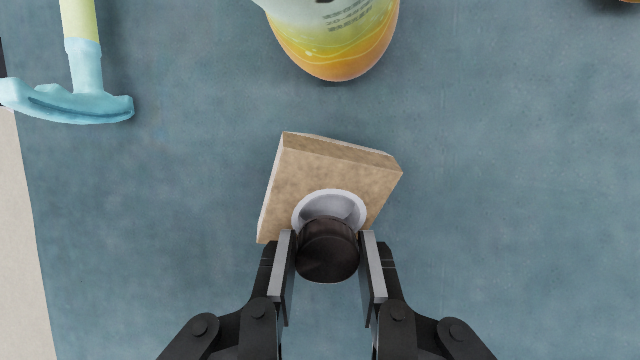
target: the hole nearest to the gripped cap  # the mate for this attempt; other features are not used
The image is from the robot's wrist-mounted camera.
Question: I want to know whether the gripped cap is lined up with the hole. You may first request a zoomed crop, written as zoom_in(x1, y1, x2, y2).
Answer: zoom_in(260, 140, 410, 290)
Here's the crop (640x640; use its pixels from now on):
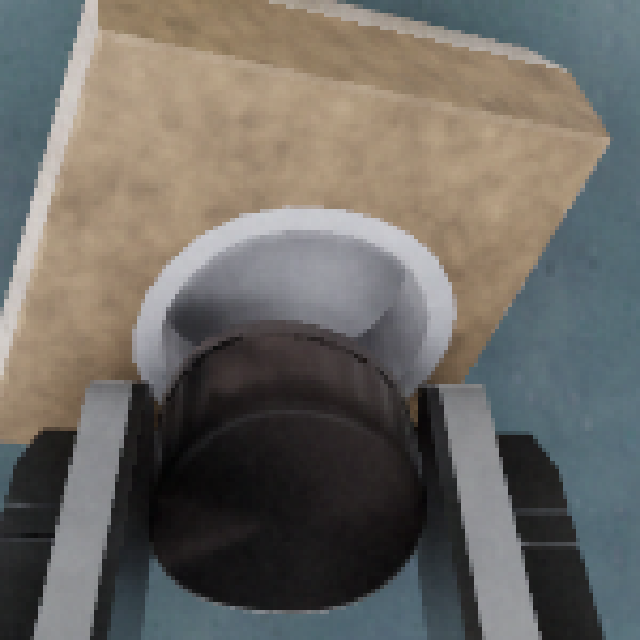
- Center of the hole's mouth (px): [292, 335]
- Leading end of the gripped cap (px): [280, 428]
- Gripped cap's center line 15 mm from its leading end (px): [284, 511]
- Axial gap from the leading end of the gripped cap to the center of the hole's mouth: 4.9 mm
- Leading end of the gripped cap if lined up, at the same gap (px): [299, 366]
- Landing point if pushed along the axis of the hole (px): [275, 397]
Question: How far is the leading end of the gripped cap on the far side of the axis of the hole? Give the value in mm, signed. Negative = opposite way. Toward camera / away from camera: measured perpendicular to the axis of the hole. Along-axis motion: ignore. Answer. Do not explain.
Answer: 10.3
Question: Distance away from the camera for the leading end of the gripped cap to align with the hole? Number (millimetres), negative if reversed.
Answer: -10.3
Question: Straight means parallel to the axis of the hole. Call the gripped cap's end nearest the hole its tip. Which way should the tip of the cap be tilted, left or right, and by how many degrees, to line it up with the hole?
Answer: Left, 4.7 degrees
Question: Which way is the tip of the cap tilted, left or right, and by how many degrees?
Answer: Right, 4.7 degrees
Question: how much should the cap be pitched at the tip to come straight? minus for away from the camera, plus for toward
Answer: +15.4°
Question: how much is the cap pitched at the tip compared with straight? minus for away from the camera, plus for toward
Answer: -15.4°
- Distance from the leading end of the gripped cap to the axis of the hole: 10.9 mm
